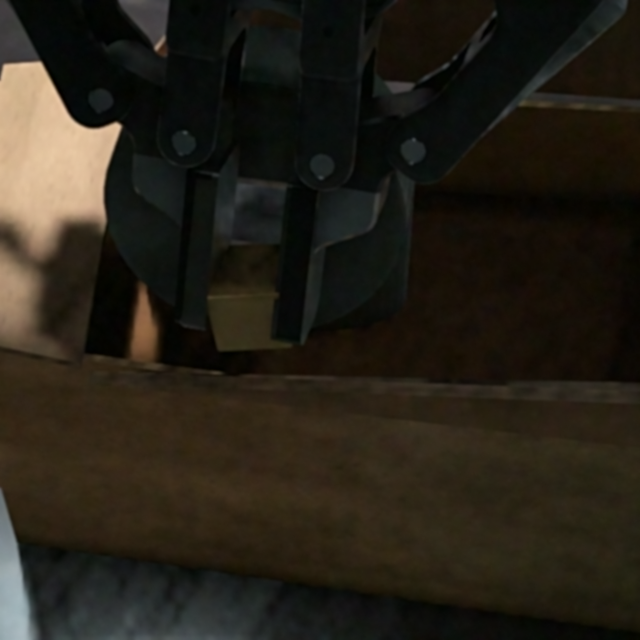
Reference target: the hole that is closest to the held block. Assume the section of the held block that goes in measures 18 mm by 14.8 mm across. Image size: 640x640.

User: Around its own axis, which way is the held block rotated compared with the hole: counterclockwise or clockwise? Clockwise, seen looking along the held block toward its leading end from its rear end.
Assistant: counterclockwise
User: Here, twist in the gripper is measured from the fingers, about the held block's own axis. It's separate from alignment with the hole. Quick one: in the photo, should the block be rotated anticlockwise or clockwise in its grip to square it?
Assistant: It should be rotated clockwise in its grip.
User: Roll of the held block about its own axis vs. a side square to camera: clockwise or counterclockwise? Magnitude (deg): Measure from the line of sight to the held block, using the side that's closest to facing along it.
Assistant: counterclockwise, 30°
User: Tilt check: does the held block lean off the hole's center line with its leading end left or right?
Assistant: right
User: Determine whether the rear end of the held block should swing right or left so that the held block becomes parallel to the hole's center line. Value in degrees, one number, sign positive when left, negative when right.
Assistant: -6
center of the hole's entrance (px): [253, 214]
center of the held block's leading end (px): [266, 270]
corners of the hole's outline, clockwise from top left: [213, 180], [296, 190], [293, 247], [211, 237]
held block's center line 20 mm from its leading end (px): [243, 324]
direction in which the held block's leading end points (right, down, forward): [0.23, -0.59, 0.77]
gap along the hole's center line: 20.6 mm
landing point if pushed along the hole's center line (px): [279, 217]
